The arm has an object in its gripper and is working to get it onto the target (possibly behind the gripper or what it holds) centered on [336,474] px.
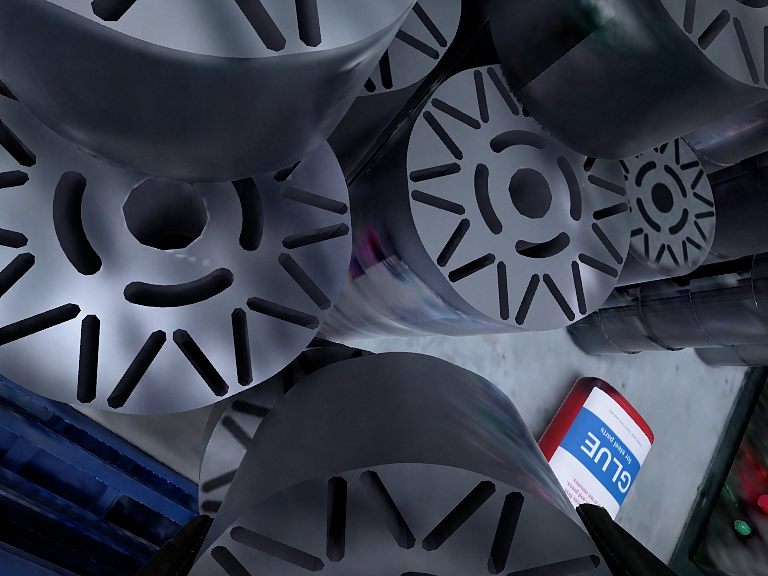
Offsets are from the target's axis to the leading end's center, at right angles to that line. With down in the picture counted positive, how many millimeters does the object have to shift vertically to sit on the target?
1 mm
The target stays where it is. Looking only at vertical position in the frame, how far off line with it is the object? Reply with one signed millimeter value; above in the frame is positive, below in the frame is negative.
+1 mm
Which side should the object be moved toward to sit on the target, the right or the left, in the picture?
left
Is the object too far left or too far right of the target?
right
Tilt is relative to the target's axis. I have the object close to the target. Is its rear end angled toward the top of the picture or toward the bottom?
Bottom
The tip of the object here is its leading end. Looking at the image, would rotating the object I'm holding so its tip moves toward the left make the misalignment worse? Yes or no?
No
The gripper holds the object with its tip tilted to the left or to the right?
The tip is tilted to the right.
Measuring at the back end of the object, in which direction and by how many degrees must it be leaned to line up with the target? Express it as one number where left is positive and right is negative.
-19°
